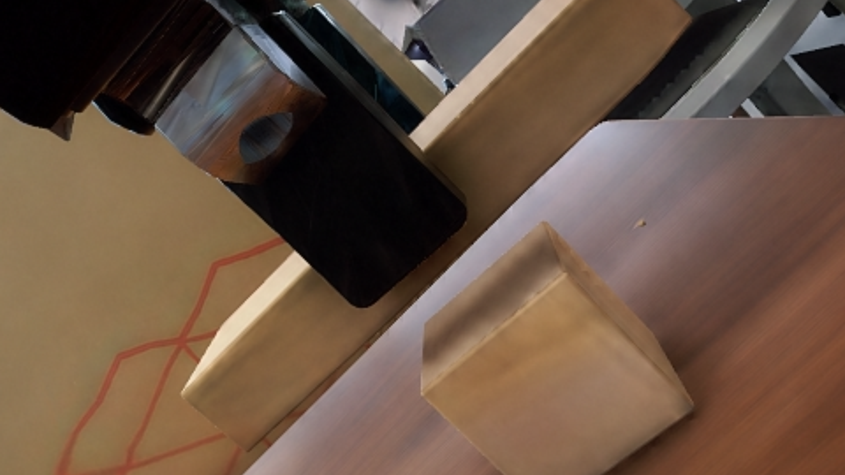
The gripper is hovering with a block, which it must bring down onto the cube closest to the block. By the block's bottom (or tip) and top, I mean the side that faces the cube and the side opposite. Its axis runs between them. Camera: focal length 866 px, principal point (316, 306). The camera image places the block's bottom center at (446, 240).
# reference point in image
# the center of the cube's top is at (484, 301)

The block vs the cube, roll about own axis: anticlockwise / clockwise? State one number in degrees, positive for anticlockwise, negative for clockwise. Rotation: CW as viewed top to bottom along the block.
0.6
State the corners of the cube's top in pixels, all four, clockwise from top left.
(421, 323), (545, 215), (567, 271), (416, 396)
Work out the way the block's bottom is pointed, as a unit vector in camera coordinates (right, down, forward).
[0.73, 0.67, 0.16]
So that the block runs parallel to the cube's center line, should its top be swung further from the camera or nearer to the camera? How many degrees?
0.2° nearer
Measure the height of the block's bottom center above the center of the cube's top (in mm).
11.4
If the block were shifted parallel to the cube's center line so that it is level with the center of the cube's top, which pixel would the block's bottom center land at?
(495, 289)
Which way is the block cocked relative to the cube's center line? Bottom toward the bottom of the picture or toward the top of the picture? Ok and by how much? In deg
1.0° up
